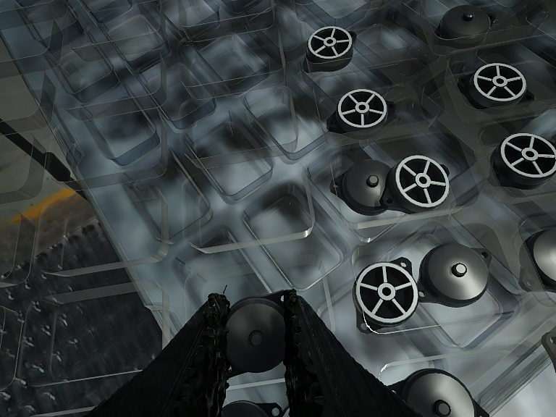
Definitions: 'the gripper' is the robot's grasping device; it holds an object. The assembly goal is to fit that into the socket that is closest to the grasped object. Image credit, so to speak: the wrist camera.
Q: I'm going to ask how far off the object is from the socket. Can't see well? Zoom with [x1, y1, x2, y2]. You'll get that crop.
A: [100, 97, 420, 417]
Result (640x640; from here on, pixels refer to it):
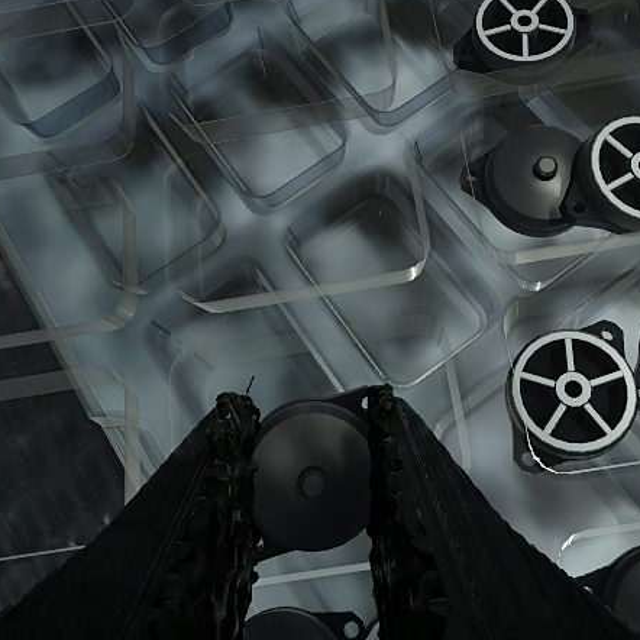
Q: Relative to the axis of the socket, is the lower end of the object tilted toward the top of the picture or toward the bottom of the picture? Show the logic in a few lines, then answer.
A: Lower end at (313, 468)
10 mm back along its center line: (313, 488)
If it were straight, that would be at (300, 460)
The difference has a component of 27.5 px toward the bottom of the picture
At about 8.63 px/mm, that's 27.5 / 8.63 = 3.2 mm
Its top leans asin(3.2 / 10) = 19° that way, so its lower end points toward the top of the picture
Answer: Up
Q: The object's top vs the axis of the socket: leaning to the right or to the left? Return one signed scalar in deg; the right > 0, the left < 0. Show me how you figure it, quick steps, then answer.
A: Lower end at (313, 468)
10 mm back along its center line: (313, 488)
If it were straight, that would be at (300, 460)
The difference has a component of 12.7 px to the right
At about 8.13 px/mm, that's 12.7 / 8.13 = 1.6 mm
Its top leans asin(1.6 / 10) = 9° that way, so its lower end points to the left
Answer: +9
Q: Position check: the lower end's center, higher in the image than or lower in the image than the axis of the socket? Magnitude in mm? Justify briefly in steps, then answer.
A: Lower end at (313, 468), socket at (317, 415)
Gap along the axis ≈ 4.9 mm
Pushed straight in, it lands at (318, 472)
Its miss has a component of 57.4 px toward the bottom of the picture
Scale that way ≈ 7.25 px/mm
Offset = 57.4 / 7.25 = 7.9 mm
Answer: 7.9 mm lower
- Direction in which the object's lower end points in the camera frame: [-0.06, 0.09, 0.99]
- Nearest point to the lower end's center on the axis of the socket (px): (312, 409)
